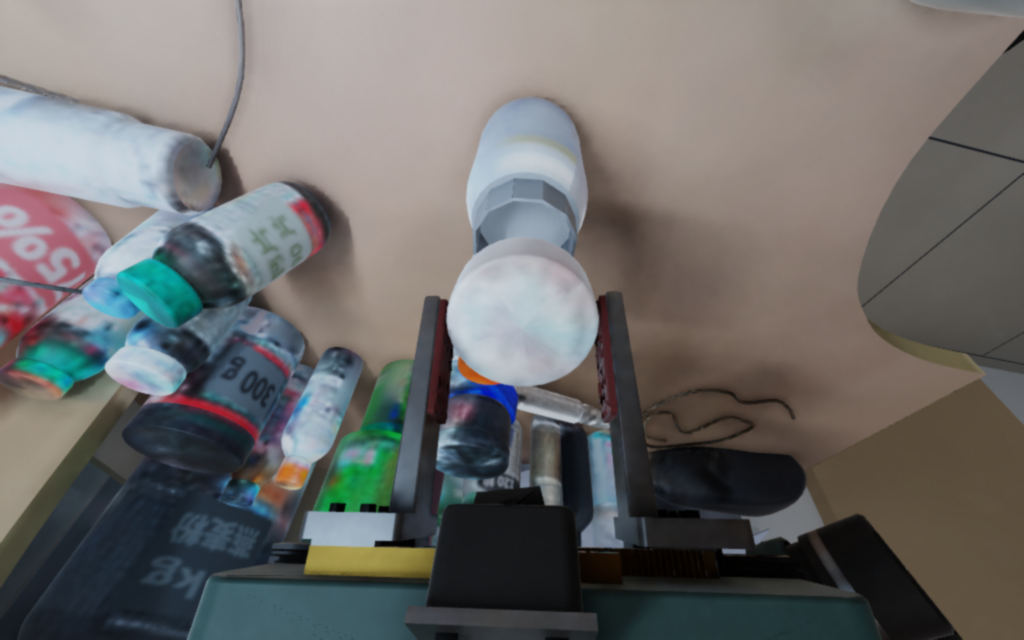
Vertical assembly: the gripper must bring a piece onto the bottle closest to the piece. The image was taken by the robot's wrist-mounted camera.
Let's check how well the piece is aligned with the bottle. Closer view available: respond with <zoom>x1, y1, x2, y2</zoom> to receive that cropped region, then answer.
<zoom>360, 130, 630, 400</zoom>
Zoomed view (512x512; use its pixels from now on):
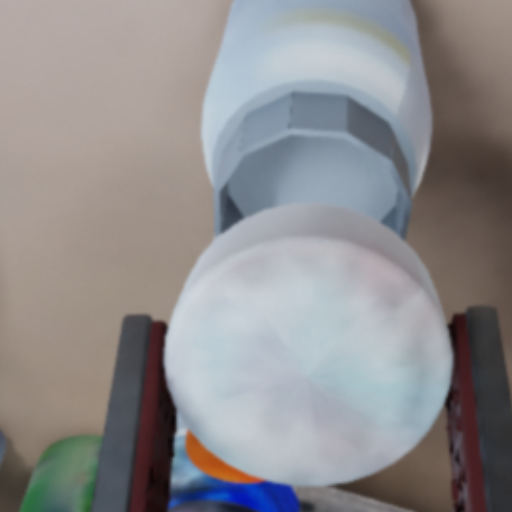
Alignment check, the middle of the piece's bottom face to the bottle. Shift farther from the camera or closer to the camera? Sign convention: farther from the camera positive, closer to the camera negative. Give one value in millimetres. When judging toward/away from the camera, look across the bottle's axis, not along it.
-3.2
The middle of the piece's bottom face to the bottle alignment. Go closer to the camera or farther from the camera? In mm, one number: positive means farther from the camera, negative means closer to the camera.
-3.2
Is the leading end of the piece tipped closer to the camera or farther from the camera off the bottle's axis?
farther
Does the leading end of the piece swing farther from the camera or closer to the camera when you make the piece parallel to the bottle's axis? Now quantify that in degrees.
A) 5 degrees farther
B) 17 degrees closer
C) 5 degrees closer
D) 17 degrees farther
B
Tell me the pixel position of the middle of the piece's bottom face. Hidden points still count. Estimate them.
[309, 325]
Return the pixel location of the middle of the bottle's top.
[310, 219]
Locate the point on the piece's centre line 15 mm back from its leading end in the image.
[307, 362]
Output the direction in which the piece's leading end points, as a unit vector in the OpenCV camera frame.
[0.05, -0.49, 0.87]
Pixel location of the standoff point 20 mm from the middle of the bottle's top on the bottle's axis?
[307, 276]
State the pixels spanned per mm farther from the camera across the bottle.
3.6
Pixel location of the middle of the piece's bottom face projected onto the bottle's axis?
[304, 314]
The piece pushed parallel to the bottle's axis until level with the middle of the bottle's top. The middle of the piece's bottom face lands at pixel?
[314, 231]
